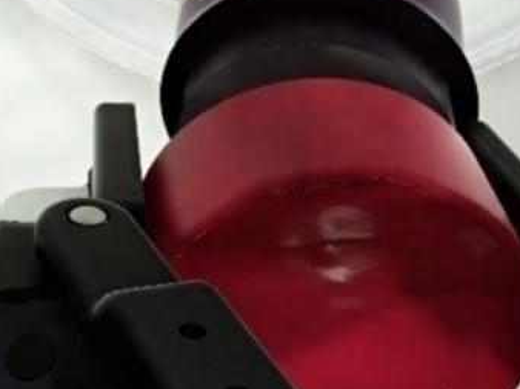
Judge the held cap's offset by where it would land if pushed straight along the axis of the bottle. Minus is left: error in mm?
-1 mm
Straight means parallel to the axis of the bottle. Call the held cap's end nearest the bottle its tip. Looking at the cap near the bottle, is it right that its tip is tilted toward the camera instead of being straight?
No
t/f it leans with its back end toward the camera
true
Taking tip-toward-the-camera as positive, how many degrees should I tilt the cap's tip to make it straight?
6 degrees
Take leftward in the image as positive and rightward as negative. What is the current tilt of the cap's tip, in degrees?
11°
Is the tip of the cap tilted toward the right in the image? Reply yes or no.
no
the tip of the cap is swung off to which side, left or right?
left
